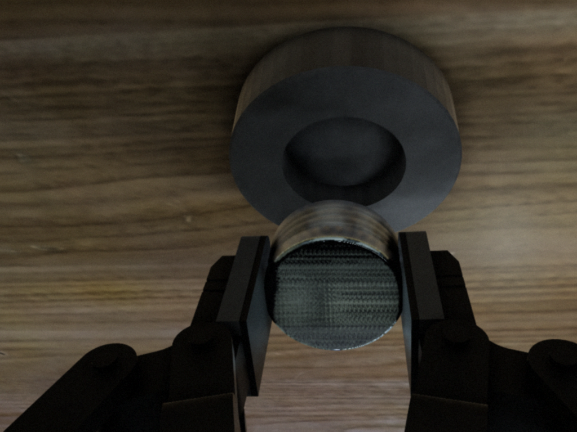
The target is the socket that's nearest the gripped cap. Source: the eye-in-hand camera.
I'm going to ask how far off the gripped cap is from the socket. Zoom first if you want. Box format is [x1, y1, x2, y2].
[150, 110, 470, 430]
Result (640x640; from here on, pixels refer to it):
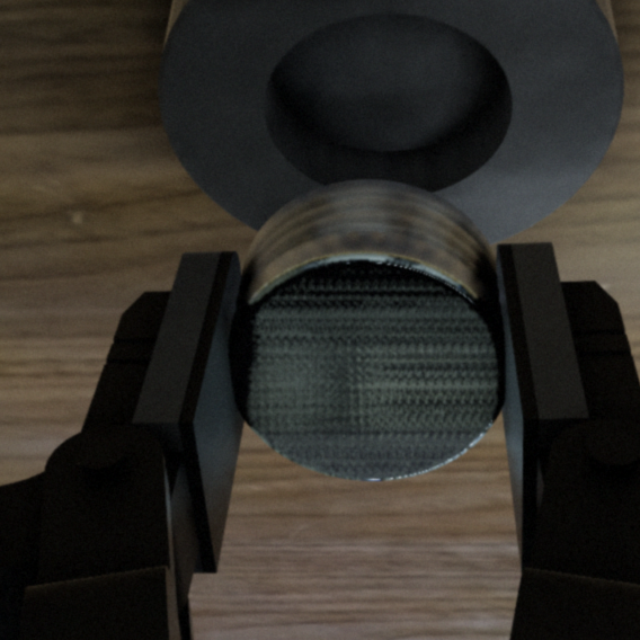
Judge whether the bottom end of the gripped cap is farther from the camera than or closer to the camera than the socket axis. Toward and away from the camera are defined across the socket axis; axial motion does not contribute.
farther
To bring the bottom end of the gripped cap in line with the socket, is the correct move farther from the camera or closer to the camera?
closer
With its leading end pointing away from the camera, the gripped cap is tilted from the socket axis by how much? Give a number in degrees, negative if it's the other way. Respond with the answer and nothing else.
16
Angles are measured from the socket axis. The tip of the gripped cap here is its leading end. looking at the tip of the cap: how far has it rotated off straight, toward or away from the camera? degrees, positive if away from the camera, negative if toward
+16°
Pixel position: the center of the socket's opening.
[387, 112]
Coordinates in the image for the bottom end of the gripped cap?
[370, 292]
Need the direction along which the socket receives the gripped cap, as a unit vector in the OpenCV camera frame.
[0.07, -0.72, 0.69]
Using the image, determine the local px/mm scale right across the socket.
6.7
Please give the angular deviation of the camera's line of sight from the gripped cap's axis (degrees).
34°
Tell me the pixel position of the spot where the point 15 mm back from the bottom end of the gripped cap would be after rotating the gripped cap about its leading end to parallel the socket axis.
[368, 382]
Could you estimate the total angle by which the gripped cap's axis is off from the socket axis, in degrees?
16°
